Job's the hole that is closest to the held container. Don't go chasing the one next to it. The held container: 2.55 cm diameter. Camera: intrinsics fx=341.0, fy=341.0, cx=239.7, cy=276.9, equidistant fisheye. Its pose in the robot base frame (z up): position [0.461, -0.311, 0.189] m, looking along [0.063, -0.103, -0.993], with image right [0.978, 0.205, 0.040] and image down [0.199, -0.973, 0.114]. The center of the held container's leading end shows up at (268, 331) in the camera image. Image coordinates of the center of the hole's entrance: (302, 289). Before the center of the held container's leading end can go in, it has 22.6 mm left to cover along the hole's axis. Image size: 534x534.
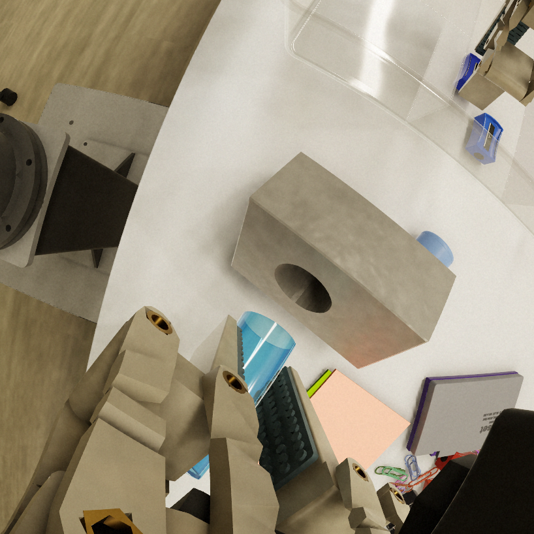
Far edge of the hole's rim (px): (292, 301)
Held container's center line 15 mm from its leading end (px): (247, 361)
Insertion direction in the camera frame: [0.63, -0.67, 0.40]
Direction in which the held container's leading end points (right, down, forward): [0.56, -0.72, 0.41]
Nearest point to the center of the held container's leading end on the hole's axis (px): (270, 328)
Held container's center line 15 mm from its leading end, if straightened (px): (245, 359)
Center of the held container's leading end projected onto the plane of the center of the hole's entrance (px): (299, 293)
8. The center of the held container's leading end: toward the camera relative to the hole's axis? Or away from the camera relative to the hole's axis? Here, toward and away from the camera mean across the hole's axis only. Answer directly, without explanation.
Away
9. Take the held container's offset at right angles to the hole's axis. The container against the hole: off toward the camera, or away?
away
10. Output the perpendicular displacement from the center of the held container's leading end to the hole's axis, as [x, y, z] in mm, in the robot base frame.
[-0.1, 2.1, 3.4]
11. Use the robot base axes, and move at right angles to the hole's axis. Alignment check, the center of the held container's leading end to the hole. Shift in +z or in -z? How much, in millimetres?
+z, 3.4 mm
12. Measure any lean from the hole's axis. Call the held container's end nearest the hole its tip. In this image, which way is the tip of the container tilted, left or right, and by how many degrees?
Left, 5 degrees
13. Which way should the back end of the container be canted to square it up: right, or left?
It should be canted left.
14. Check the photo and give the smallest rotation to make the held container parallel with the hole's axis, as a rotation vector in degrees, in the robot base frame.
[0, -3, -4]
